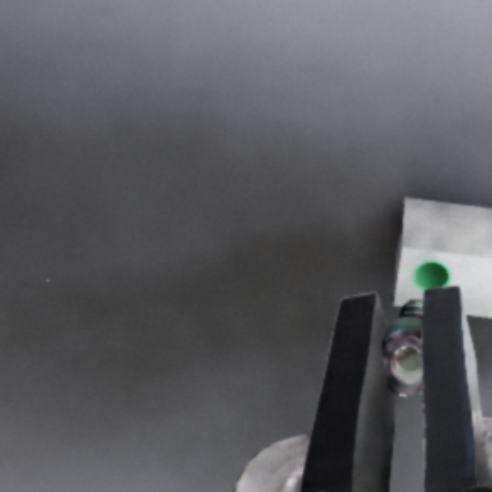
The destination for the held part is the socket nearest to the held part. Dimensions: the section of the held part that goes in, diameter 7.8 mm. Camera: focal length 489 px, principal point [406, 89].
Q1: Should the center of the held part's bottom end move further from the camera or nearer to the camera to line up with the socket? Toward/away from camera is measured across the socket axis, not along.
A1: Nearer
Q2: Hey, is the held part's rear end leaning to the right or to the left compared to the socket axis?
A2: Left
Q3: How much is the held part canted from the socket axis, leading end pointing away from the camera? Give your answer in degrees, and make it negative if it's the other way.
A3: 23
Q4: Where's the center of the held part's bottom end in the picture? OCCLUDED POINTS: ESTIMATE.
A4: [416, 315]
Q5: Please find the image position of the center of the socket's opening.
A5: [432, 276]
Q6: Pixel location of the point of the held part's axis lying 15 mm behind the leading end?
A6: [411, 343]
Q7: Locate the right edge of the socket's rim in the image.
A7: [448, 276]
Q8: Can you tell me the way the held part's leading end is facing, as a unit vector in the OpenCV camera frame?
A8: [0.09, 0.07, 0.99]
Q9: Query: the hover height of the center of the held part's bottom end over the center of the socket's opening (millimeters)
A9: 9.8 mm
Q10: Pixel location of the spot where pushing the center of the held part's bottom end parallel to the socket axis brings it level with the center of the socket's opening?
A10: [416, 286]
